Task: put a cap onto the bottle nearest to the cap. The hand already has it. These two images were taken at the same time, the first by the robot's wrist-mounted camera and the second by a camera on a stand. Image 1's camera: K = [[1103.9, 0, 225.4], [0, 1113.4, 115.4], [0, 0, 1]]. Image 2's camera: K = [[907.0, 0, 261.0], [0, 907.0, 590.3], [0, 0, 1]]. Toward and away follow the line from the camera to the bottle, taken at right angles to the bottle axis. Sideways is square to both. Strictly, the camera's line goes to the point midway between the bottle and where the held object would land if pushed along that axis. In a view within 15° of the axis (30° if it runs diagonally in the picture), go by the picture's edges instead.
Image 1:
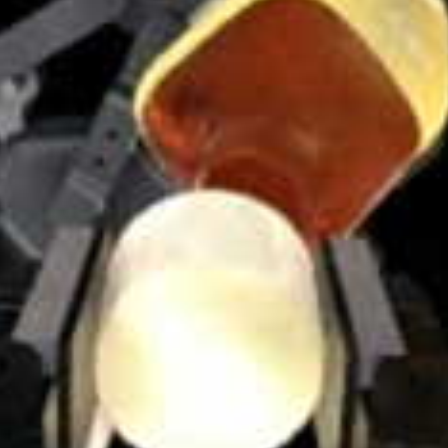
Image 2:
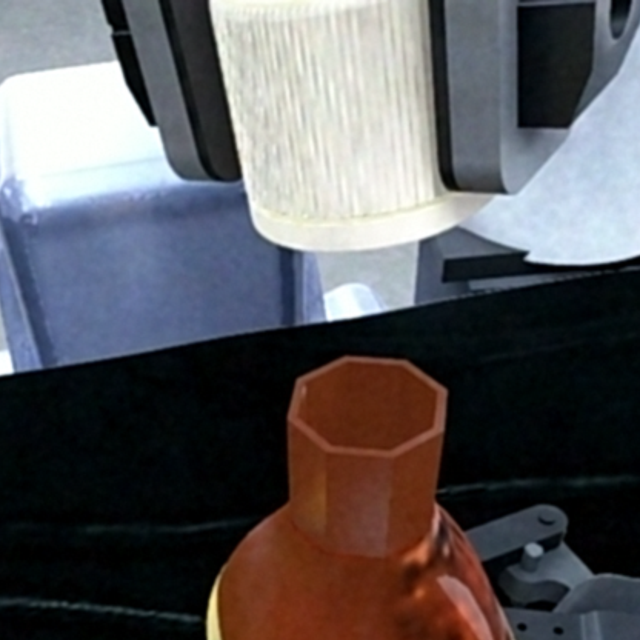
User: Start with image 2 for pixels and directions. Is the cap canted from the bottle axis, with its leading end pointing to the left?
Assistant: No

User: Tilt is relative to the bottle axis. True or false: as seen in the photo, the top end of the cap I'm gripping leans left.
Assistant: True

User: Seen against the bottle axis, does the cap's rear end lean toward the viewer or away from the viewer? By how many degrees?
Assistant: Away, 5 degrees

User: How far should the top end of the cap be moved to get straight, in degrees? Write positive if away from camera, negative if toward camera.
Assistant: -5°
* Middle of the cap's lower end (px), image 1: (213, 286)
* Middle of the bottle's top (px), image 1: (246, 214)
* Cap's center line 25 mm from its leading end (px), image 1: (210, 371)
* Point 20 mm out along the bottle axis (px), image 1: (226, 259)
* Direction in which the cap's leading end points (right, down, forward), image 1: [0.00, -0.28, 0.96]
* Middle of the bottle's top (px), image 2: (367, 403)
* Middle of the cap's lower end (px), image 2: (375, 200)
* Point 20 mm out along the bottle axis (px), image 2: (373, 281)
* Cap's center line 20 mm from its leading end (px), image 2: (354, 14)
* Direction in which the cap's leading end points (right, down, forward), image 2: [0.20, 0.70, 0.69]
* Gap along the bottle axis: 31 mm
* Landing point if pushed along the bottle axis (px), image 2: (366, 404)
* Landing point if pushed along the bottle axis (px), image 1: (246, 212)
